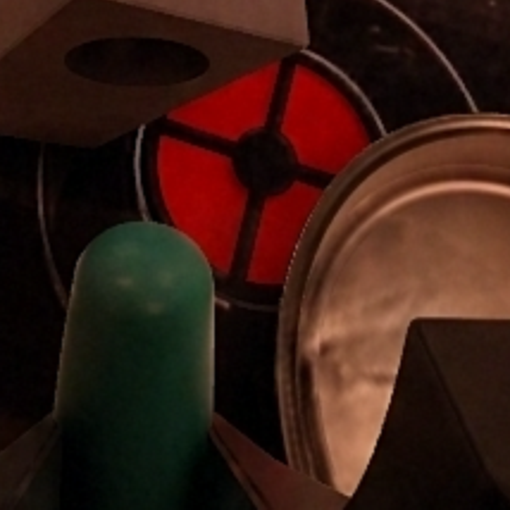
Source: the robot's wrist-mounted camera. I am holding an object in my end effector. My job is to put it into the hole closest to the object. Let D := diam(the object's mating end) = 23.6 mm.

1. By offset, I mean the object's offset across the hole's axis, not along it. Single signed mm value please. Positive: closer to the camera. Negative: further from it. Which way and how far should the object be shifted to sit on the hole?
5

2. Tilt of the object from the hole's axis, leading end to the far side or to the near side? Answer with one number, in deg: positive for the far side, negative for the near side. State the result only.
-33

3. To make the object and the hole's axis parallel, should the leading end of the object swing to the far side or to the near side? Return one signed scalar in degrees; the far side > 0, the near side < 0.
33
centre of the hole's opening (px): [136, 63]
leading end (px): [145, 231]
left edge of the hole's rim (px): [64, 61]
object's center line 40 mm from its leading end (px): [134, 489]
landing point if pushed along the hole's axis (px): [148, 73]
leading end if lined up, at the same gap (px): [131, 225]
